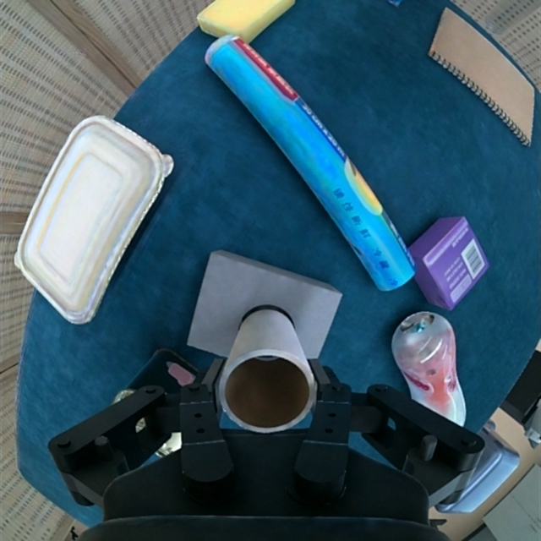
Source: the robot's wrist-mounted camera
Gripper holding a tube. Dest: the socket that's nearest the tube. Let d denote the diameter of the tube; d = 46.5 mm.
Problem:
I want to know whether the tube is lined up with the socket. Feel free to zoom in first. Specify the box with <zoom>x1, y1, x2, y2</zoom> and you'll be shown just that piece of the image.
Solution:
<zoom>190, 290, 390, 490</zoom>
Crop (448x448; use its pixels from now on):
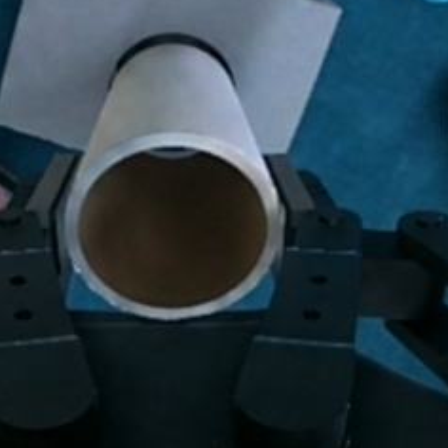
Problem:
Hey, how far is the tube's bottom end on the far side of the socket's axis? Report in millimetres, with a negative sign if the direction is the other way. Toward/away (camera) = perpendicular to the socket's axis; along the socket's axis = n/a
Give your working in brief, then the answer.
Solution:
Leading end at (172, 106), socket at (171, 94)
Gap along the axis ≈ 4.7 mm
Pushed straight in, it lands at (172, 102)
Its miss has a component of 7.8 px away from the camera
Scale that way ≈ 2.51 px/mm
Offset = 7.8 / 2.51 = 3.1 mm
Answer: 3.1
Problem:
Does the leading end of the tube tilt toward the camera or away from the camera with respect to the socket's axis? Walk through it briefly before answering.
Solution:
If it were straight, the tube would be seen about 21° from end-on
It's seen about 16° from end-on
Its rear end leans 21 - 16 = 5° toward the camera, so its leading end points away from the camera
Answer: Away
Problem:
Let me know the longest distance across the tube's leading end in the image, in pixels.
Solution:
127 px
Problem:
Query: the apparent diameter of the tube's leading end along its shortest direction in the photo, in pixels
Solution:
120 px
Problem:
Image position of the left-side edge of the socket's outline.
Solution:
(107, 94)
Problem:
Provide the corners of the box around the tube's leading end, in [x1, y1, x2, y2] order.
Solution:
[109, 44, 235, 165]
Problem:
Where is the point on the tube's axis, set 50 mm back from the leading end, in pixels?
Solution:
(172, 155)
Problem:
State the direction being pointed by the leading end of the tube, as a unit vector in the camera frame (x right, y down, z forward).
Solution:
[-0.01, -0.03, 1.00]
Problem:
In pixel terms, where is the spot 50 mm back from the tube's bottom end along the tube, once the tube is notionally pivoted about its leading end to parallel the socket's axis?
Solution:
(172, 170)
